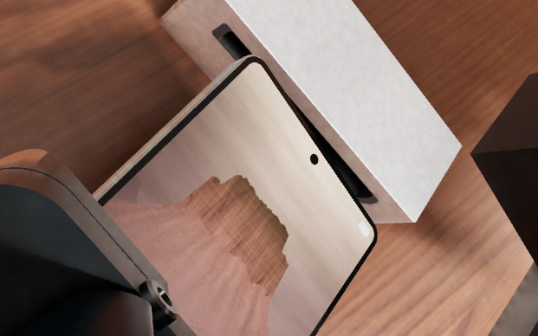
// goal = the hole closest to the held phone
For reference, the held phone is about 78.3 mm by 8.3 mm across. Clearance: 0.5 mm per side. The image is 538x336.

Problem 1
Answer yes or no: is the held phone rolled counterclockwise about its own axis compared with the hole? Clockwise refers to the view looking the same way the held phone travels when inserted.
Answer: No

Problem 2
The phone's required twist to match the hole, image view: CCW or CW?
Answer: CCW

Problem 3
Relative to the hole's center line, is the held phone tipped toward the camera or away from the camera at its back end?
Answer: Toward

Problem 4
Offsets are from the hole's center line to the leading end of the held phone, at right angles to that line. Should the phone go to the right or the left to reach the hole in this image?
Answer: The left

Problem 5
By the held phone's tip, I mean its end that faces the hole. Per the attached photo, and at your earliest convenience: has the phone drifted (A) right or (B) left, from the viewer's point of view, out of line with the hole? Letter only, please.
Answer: A

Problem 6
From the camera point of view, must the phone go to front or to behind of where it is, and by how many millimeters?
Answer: To behind, 8.8 mm

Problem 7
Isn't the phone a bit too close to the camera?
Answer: Yes
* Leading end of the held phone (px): (315, 149)
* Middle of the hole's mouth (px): (299, 121)
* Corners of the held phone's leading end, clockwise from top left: (244, 60), (261, 52), (380, 230), (362, 231)
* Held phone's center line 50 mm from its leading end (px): (226, 256)
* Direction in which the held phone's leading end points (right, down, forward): [0.60, -0.66, 0.46]
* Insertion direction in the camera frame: [0.58, -0.74, 0.34]
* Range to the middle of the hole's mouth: 19.8 cm
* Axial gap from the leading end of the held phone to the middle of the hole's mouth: 0.0103 m
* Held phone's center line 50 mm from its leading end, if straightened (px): (228, 268)
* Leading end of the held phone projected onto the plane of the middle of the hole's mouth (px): (331, 127)
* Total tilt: 8°
